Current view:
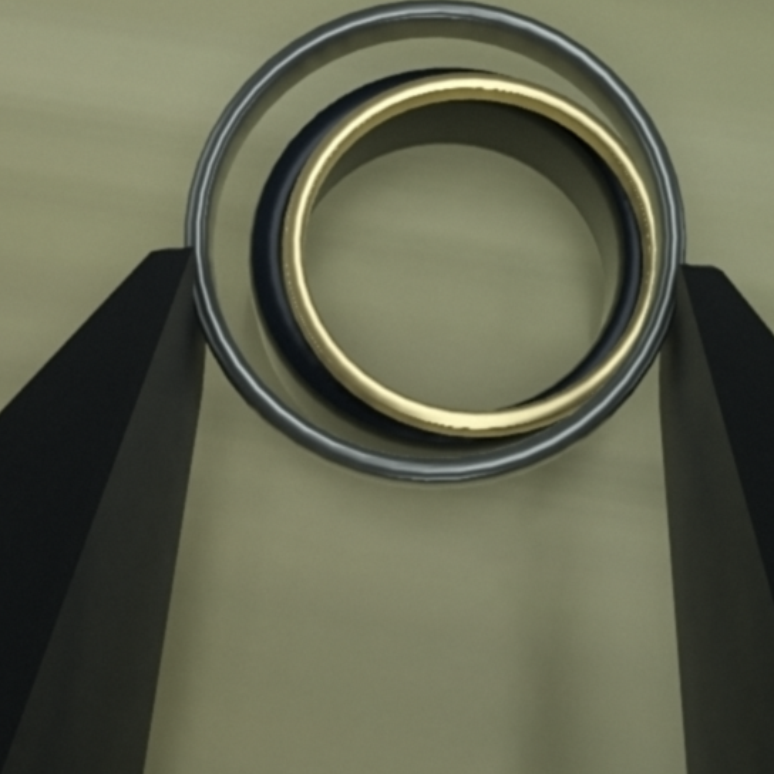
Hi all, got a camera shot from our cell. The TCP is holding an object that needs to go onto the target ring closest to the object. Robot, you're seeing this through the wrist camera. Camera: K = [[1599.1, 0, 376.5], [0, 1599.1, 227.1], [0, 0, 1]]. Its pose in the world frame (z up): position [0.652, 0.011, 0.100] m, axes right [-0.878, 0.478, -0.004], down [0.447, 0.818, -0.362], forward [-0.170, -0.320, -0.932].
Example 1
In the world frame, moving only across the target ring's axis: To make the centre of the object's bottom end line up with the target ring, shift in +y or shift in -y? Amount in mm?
-y, 4.9 mm
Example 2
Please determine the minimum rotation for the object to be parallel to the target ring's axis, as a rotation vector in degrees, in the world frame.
[4, -4, 0]
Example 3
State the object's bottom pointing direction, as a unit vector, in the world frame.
[-0.07, -0.07, -1.00]
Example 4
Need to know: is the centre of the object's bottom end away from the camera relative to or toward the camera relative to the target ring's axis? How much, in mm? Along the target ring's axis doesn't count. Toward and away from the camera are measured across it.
toward, 7.5 mm
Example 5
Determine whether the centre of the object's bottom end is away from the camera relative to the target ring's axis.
no
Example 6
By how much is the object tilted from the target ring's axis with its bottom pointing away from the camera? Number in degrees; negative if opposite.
6
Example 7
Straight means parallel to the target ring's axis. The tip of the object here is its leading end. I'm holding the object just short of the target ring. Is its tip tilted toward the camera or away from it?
Away from the camera.
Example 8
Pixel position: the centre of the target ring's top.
x=475, y=241
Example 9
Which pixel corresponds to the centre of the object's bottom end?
x=433, y=244
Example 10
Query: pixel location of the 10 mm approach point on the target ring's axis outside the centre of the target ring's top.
x=486, y=170
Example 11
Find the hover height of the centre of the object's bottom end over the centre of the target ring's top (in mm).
18.5 mm
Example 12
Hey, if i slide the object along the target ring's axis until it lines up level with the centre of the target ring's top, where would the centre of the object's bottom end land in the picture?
x=423, y=366
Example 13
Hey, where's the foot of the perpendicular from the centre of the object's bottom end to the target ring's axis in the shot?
x=497, y=94
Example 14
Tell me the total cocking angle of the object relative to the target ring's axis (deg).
6 deg
